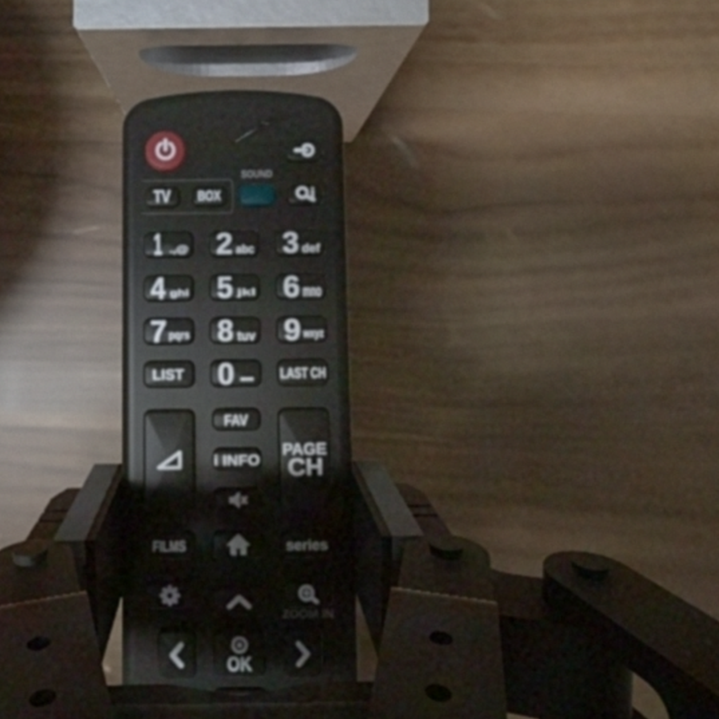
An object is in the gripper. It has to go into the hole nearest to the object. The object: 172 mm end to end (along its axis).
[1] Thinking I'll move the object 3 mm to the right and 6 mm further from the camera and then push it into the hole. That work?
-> Yes. It's already straight, so go ahead.
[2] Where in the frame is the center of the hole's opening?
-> (248, 61)
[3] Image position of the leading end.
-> (232, 95)
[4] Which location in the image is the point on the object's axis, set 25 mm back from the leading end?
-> (234, 214)
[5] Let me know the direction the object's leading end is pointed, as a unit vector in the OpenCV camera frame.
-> [-0.01, -1.00, 0.05]
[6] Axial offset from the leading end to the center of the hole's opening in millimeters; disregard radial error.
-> 9 mm
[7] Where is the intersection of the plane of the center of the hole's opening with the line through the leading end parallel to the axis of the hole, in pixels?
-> (231, 51)
